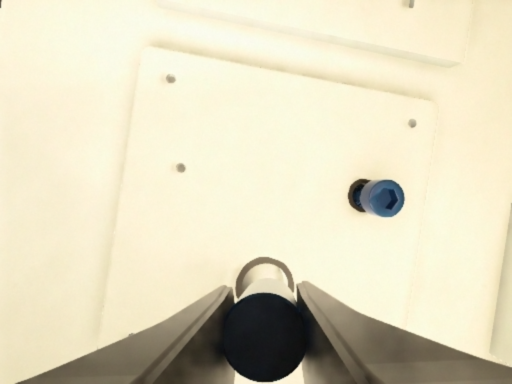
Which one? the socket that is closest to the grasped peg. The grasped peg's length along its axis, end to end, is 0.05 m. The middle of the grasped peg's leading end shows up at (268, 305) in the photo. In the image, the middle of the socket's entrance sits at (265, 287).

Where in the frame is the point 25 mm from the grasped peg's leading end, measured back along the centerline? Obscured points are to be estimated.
(266, 318)

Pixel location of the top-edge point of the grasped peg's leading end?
(268, 277)

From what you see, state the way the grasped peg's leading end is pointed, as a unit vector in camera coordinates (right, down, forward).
[0.04, 0.13, 0.99]

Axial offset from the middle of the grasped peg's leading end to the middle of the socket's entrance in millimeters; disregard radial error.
31.8 mm

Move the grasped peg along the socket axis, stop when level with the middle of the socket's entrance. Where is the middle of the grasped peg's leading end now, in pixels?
(251, 281)

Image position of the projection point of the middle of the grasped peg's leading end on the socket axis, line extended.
(285, 312)

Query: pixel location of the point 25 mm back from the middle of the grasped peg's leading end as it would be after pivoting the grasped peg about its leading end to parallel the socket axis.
(288, 334)

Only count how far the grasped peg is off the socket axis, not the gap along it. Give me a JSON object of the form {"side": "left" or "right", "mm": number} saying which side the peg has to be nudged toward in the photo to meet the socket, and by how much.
{"side": "right", "mm": 5.0}

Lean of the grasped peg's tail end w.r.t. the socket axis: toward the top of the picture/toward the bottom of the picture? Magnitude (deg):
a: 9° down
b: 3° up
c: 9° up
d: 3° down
c

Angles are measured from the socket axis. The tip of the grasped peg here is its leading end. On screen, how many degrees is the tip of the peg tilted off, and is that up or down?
9°, down

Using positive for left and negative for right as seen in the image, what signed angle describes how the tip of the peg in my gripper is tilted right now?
-12°

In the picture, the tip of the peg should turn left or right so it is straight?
left

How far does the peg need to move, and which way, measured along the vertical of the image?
2.2 mm toward the bottom

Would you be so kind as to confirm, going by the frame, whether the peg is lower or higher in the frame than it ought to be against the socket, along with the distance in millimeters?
Higher, 2.2 mm
